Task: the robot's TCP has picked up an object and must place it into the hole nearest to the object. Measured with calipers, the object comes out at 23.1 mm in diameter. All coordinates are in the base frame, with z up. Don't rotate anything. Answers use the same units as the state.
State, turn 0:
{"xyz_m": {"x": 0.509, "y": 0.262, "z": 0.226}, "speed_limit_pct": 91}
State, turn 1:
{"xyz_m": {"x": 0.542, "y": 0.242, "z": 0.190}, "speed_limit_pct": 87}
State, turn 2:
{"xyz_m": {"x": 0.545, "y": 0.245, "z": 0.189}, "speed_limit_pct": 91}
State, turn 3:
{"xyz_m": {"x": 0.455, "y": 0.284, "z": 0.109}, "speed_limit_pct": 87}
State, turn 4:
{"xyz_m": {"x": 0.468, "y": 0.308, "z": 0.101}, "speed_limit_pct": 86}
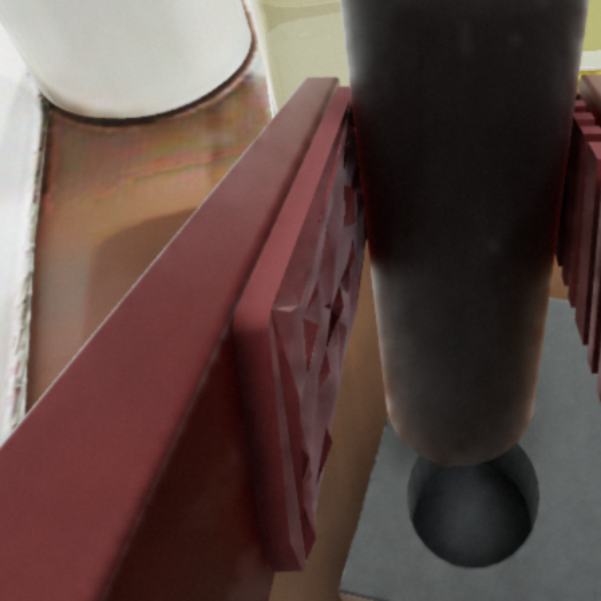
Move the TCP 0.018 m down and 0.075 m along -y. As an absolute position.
{"x": 0.468, "y": 0.233, "z": 0.083}

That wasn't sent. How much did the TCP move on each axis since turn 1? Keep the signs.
{"x": -0.074, "y": 0.066, "z": -0.089}
